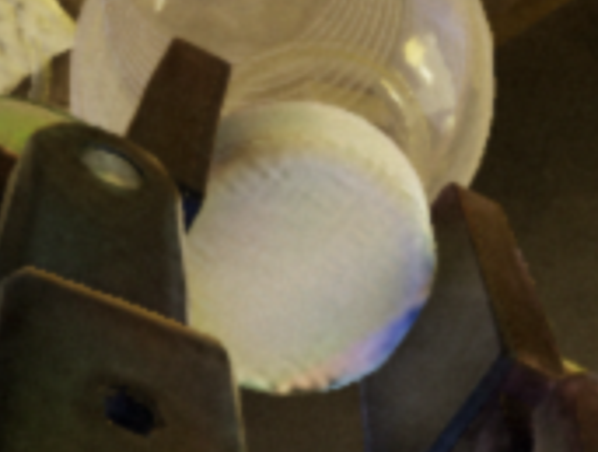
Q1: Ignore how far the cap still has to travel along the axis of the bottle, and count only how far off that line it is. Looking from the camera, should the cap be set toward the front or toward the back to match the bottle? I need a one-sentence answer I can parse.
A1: It should be set toward the back.
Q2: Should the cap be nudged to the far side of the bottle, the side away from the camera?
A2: Yes
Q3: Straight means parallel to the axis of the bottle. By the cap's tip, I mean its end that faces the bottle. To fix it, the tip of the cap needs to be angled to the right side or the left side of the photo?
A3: It needs to be angled to the left side.
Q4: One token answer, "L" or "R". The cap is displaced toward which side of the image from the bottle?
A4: L
